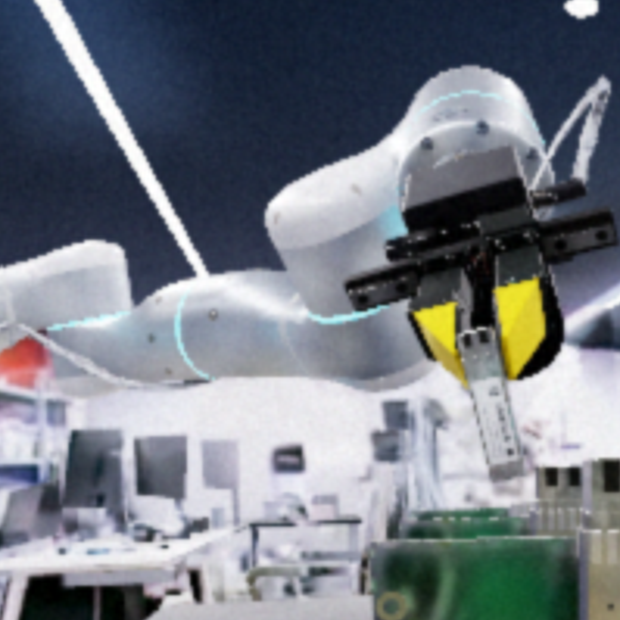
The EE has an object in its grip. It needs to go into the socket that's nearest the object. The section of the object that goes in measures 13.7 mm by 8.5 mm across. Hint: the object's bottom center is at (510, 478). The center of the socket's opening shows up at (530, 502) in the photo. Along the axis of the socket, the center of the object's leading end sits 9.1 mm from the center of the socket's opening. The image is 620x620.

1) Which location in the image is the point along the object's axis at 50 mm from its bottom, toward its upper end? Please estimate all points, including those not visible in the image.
(479, 349)
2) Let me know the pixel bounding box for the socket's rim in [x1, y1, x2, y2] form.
[511, 501, 550, 503]
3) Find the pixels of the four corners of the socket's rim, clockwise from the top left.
(511, 502), (547, 501), (550, 502), (513, 503)
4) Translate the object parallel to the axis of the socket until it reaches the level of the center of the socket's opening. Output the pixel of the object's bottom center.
(510, 502)
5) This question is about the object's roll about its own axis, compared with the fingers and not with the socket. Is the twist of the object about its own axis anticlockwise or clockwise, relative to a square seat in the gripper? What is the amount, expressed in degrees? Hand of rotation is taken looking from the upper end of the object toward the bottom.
Can't tell exactly from this view: probably between 34 degrees clockwise and 6 degrees anticlockwise. A closer look or another angle would help.
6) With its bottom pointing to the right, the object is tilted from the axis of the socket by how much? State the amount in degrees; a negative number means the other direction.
11
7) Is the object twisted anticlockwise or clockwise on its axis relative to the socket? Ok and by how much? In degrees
Can't tell exactly from this view: somewhere between 43 degrees clockwise and 3 degrees clockwise. A closer look or another angle would help.
